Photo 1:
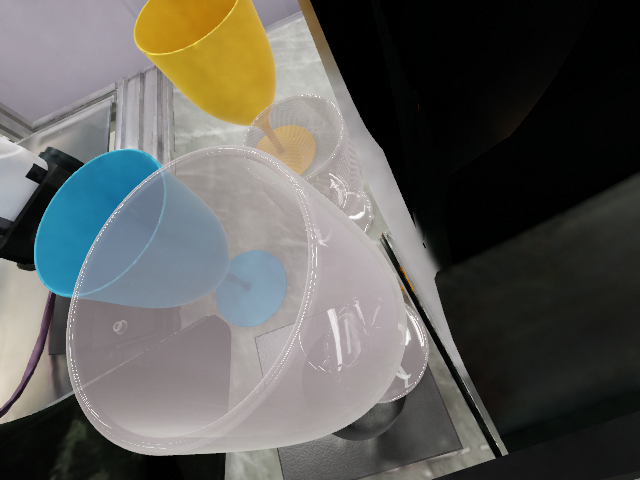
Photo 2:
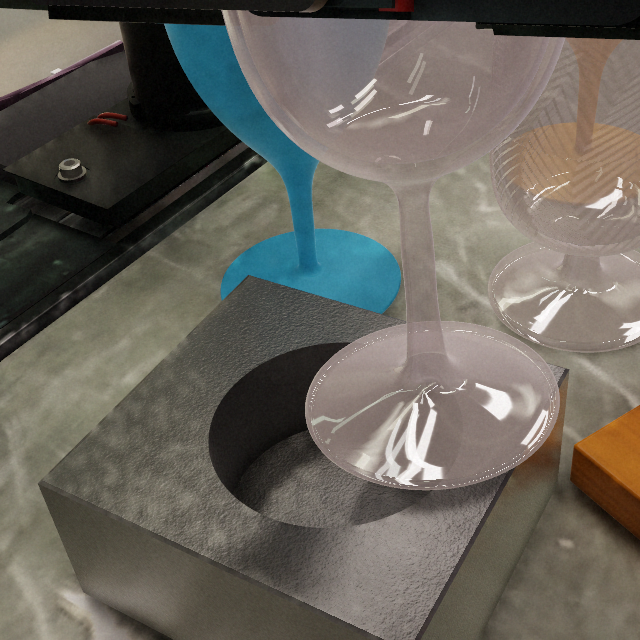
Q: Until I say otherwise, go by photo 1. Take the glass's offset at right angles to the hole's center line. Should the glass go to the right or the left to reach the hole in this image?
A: The left
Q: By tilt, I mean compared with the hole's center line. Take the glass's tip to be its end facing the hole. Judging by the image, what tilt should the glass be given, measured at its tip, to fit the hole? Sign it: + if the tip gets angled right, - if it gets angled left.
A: -5°
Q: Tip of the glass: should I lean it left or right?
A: Left.
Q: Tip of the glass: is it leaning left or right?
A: Right.
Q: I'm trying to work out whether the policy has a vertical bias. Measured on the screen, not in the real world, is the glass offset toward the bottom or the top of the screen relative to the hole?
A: Top
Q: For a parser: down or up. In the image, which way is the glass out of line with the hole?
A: up
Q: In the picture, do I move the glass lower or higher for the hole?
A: Move it lower in the picture.
